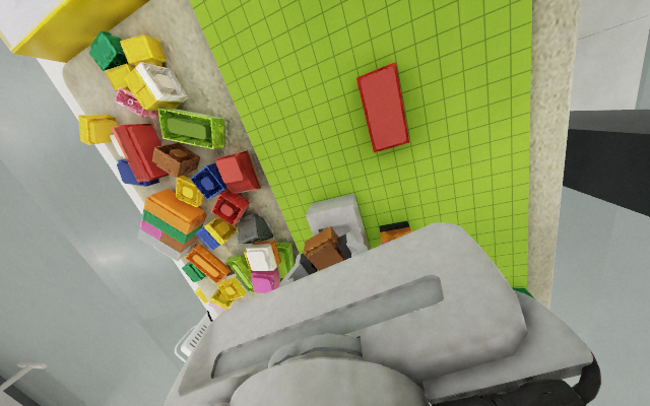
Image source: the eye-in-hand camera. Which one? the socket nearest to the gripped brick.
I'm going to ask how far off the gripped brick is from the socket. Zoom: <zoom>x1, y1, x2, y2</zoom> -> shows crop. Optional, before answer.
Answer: <zoom>270, 180, 380, 290</zoom>
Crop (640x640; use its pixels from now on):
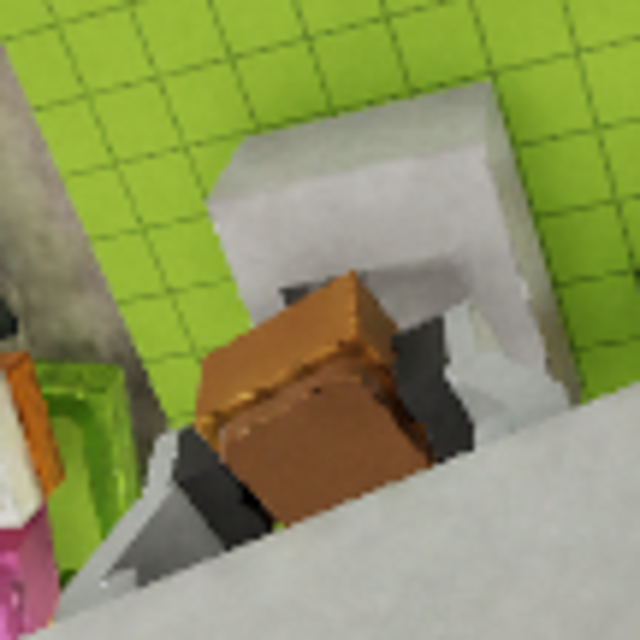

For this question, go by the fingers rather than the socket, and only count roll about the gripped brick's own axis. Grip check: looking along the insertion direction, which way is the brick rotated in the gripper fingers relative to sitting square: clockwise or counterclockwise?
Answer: Counterclockwise

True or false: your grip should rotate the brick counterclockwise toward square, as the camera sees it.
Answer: False

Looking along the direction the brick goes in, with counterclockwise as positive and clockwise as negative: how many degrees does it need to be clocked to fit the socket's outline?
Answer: -16°

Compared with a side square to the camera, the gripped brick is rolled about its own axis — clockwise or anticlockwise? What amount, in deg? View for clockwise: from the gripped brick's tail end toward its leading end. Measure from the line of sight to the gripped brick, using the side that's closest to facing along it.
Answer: 33° anticlockwise

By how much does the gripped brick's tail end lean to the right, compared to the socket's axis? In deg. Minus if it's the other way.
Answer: 11

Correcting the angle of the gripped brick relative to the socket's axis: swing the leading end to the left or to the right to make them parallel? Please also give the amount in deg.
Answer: 11° right

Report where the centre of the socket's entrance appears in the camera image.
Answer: [391, 348]

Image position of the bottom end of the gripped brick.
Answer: [327, 376]

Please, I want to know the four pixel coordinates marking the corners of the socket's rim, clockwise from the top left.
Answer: [278, 288], [455, 253], [504, 408], [334, 435]

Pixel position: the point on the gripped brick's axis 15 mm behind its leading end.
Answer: [329, 430]

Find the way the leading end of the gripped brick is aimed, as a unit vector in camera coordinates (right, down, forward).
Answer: [-0.01, -0.41, 0.91]

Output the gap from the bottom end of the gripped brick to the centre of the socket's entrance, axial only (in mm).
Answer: 13.5

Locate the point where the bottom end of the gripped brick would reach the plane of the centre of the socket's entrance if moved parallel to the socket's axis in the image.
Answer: [340, 334]

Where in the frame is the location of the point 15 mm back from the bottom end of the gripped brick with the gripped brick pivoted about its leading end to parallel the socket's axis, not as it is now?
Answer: [311, 428]
